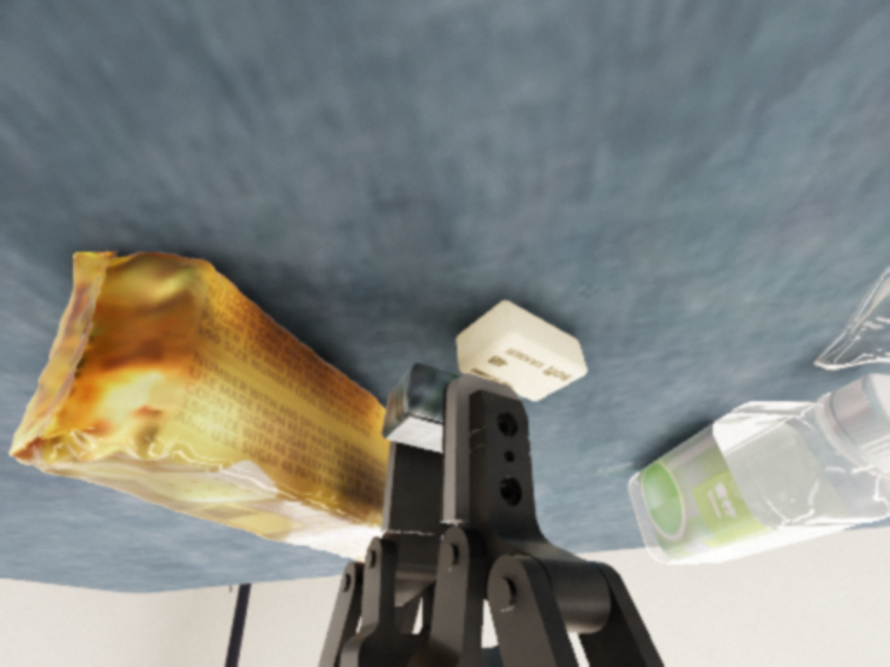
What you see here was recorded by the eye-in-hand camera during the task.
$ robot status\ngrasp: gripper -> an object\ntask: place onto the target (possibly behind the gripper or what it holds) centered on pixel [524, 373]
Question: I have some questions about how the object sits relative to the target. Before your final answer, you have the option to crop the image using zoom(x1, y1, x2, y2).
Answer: zoom(240, 180, 660, 600)
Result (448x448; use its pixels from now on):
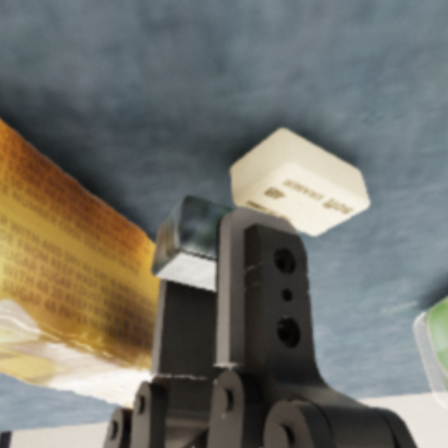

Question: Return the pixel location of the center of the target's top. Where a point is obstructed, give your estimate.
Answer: (303, 206)

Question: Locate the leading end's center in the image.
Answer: (226, 225)

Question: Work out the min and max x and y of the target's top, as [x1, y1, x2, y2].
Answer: [231, 165, 372, 238]

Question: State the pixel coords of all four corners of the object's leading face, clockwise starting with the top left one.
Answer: (187, 190), (300, 225), (257, 253), (157, 226)

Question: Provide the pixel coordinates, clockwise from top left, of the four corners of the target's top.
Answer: (231, 205), (289, 165), (372, 207), (314, 238)

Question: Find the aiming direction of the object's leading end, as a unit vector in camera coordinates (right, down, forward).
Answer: [0.11, -0.83, 0.55]

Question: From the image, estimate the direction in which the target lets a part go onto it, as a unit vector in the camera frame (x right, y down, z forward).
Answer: [-0.05, -0.79, 0.61]

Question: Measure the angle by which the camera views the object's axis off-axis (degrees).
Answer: 65°

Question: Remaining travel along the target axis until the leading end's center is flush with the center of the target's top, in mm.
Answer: 8 mm

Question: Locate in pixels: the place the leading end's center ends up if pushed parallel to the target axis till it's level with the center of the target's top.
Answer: (224, 202)

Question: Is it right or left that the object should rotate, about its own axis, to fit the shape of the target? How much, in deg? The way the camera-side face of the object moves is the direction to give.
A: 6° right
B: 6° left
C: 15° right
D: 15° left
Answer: C

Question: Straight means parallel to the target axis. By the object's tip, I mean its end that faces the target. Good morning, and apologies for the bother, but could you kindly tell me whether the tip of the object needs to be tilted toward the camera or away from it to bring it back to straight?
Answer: Away

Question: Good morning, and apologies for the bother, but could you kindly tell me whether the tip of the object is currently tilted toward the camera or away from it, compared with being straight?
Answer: Toward

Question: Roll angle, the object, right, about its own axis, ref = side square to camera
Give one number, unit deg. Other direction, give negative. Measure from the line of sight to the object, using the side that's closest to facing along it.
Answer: 22

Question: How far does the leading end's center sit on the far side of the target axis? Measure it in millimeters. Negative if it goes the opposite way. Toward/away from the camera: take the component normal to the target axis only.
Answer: -8

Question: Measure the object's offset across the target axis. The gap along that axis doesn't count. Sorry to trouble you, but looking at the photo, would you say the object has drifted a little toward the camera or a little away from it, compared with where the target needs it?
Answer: toward

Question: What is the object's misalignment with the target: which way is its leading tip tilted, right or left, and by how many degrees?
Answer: Right, 10 degrees
